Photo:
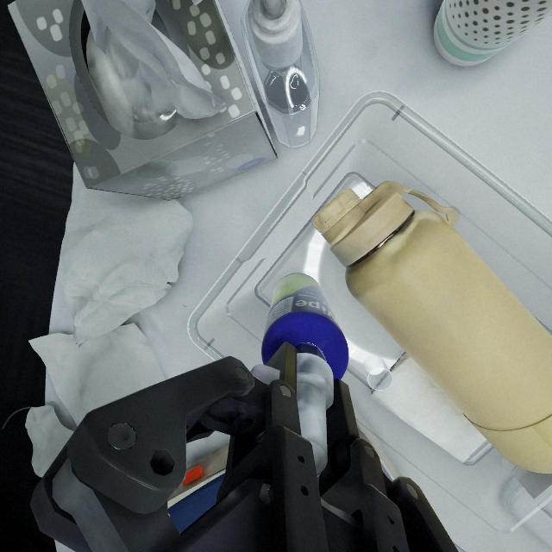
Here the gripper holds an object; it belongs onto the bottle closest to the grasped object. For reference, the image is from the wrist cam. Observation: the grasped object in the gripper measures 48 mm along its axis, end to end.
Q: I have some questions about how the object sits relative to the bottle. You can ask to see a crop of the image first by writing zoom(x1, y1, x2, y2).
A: zoom(240, 330, 350, 440)
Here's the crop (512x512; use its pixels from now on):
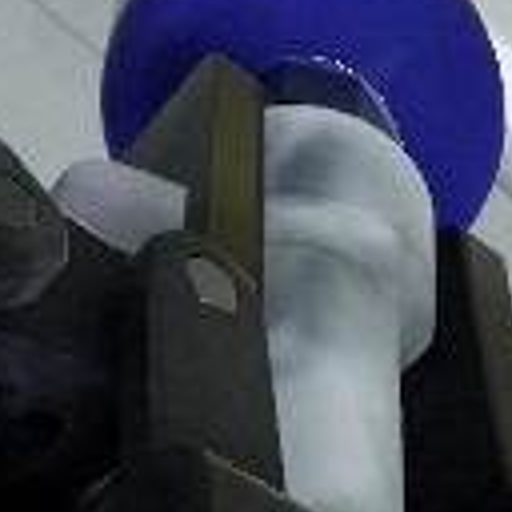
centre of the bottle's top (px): (299, 195)
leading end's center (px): (303, 212)
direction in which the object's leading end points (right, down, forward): [0.14, -0.36, 0.92]
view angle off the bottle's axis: 25°
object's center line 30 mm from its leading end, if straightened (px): (295, 366)
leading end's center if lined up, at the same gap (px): (298, 213)
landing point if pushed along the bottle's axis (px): (304, 194)

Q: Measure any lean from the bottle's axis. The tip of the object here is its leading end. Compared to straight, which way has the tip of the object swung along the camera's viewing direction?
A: Toward the camera
